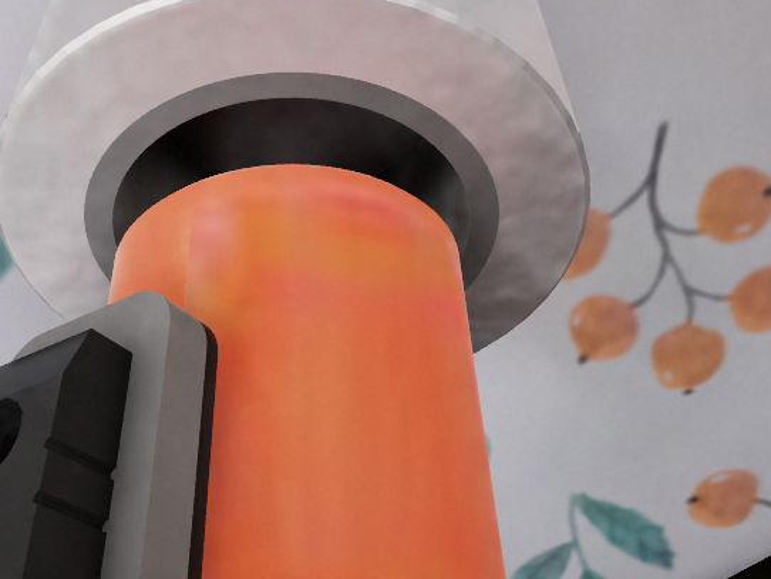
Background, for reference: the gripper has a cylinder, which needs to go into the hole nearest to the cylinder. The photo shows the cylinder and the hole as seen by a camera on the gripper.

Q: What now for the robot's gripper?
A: Swing the cylinder's back end 5° toward the viewer, pivoting on its leading end. Then slide it straight in.

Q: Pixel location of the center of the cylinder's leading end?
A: [287, 270]

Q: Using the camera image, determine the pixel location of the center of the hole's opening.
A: [292, 236]

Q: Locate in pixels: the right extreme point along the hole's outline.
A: [469, 240]

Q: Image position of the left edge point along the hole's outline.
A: [112, 231]

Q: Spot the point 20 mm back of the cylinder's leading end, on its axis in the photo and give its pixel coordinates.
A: [286, 413]

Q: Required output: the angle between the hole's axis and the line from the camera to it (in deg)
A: 48

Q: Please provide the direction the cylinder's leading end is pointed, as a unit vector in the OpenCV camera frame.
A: [-0.02, -0.75, 0.66]

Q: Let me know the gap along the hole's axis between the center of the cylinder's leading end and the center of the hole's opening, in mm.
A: 6.0

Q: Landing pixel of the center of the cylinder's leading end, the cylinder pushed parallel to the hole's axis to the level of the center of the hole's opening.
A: [288, 236]

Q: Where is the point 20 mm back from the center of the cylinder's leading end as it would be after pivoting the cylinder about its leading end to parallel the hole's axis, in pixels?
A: [282, 405]
